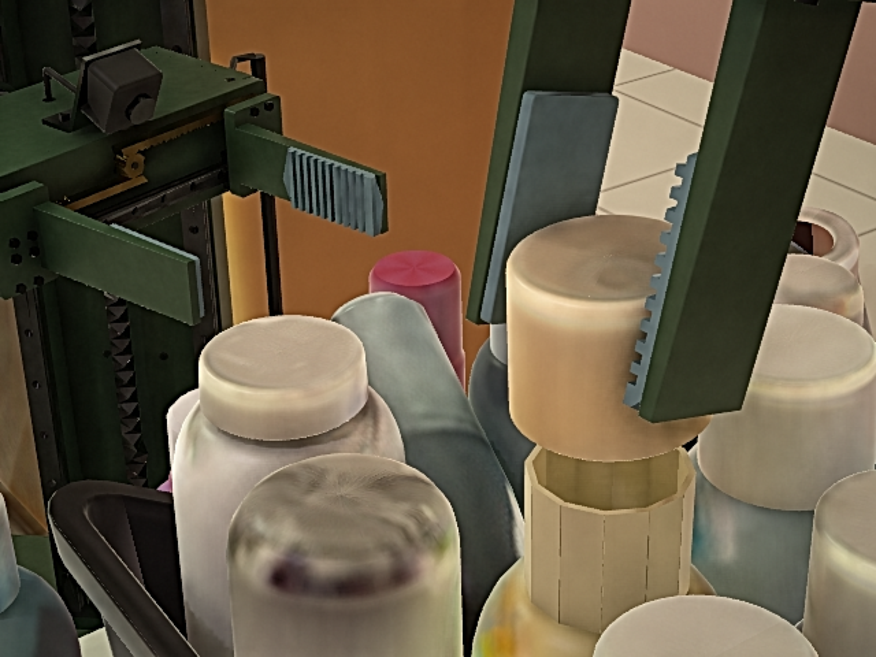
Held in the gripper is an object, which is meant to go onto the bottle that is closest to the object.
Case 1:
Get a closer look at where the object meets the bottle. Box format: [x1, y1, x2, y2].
[450, 130, 840, 520]
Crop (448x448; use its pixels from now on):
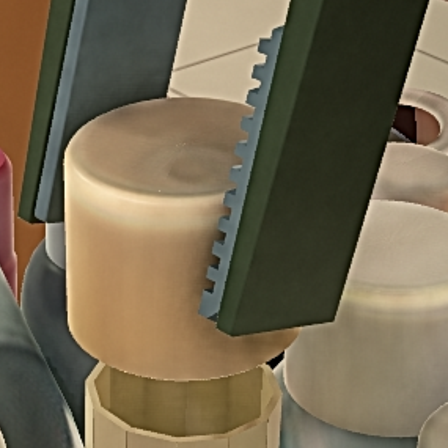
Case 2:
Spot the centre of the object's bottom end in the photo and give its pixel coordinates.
(185, 316)
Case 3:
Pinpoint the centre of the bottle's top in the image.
(183, 386)
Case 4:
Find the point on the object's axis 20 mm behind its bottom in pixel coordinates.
(183, 212)
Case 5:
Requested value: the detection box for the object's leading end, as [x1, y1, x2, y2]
[67, 256, 303, 382]
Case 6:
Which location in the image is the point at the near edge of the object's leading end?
(183, 382)
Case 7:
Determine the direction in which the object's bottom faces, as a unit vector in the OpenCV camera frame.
[0.07, 0.87, 0.49]
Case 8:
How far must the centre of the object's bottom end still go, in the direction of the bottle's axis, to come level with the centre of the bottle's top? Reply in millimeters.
16.2 mm
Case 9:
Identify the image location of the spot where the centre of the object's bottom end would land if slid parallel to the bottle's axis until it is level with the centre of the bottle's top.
(182, 397)
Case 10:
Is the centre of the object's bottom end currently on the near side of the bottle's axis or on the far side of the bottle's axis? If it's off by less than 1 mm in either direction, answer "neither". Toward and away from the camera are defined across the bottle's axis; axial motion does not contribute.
Near side
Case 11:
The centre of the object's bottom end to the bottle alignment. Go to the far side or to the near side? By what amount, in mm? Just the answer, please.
Far side, 3.3 mm
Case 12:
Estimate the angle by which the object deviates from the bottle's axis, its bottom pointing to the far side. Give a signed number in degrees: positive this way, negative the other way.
1.7
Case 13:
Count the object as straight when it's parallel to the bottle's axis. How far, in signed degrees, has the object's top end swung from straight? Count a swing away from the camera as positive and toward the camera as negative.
-1.7°
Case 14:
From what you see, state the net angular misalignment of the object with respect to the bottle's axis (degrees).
3.1°
